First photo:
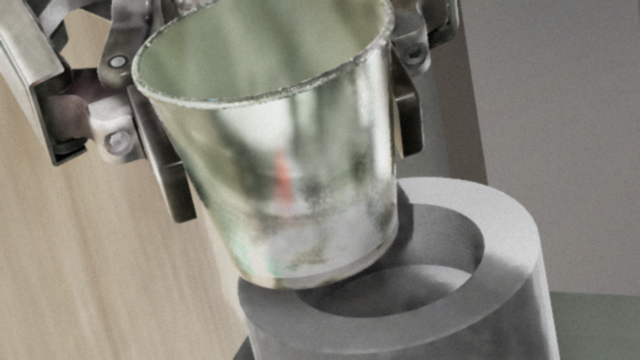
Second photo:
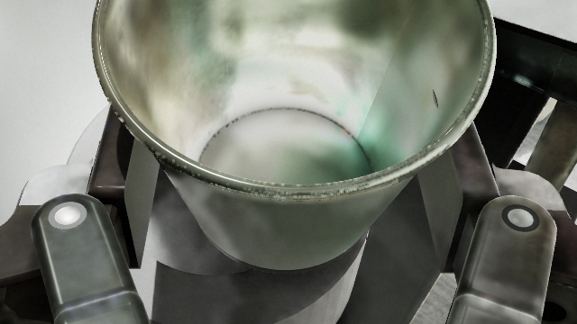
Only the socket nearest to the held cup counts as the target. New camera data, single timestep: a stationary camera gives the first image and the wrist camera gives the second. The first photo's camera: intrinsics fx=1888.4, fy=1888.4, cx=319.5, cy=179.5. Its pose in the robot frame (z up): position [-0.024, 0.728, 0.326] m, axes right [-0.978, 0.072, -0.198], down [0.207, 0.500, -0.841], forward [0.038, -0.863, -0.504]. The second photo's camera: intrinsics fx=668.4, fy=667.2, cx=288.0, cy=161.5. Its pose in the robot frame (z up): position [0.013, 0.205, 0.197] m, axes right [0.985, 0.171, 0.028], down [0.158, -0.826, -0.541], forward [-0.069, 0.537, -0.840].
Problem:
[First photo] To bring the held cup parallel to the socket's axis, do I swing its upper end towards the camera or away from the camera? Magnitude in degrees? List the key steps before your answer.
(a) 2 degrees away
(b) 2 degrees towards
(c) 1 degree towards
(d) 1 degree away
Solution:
Lower end at [315, 244]
50 mm back along its center line: [274, 83]
If it were straight, that would be at [277, 86]
The difference has a component of 3.6 px away from the camera
At about 1.75 px/mm, that's 3.6 / 1.75 = 2.1 mm
Its upper end leans asin(2.1 / 50) = 2° that way, so its lower end points towards the camera
So: b
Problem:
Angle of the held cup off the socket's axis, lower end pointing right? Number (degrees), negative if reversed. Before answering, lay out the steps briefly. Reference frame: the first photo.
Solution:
Lower end at [315, 244]
50 mm back along its center line: [274, 83]
If it were straight, that would be at [277, 86]
The difference has a component of 2.3 px left
At about 3.83 px/mm, that's 2.3 / 3.83 = 0.6 mm
Its upper end leans asin(0.6 / 50) = 1° that way, so its lower end points right
So: 1
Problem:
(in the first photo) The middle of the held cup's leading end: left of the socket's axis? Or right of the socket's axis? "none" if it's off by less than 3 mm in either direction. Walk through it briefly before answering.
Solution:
Lower end at [315, 244], socket at [386, 258]
Gap along the axis ≈ 7.0 mm
Pushed straight in, it lands at [320, 265]
Its miss has a component of 65.8 px left
Scale that way ≈ 3.64 px/mm
Offset = 65.8 / 3.64 = 18.1 mm
So: left
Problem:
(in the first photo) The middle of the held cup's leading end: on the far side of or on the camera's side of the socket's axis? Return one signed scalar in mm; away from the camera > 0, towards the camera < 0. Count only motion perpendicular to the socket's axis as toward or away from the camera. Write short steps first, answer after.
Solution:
The first photo: lower end at [315, 244], socket at [386, 258]
The second photo: lower end at [284, 188], socket at [218, 180]
Let g be the gap along the axis, d the offset away from the first photo's camera, and s the offset to the right in the first photo
s ≈ -18.1 mm
In the first photo it looks 7.7 mm out along the axis: 0.84 g + 0.54 d + 0.01 s = 7.7
In the second photo it looks -4.0 mm out along the axis: 0.52 g - 0.82 d + 0.24 s = -4.0
Solving: g = 6.9 mm, d = 3.9 mm
So: 3.9
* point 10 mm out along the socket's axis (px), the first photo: [379, 228]
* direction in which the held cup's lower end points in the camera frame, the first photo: [0.21, 0.86, 0.47]
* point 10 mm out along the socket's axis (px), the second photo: [216, 160]
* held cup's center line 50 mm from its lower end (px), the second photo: [291, 65]
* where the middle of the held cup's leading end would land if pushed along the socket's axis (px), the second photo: [283, 202]
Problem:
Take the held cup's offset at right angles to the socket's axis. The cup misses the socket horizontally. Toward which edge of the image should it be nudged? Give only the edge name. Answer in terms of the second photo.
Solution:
left
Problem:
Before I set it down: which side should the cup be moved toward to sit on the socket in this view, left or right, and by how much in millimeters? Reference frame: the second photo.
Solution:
Left, 17.0 millimeters
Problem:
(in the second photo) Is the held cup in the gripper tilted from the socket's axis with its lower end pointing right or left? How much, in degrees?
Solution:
0 degrees
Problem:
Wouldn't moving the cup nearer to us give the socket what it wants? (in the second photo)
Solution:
No
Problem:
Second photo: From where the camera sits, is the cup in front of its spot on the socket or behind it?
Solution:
in front
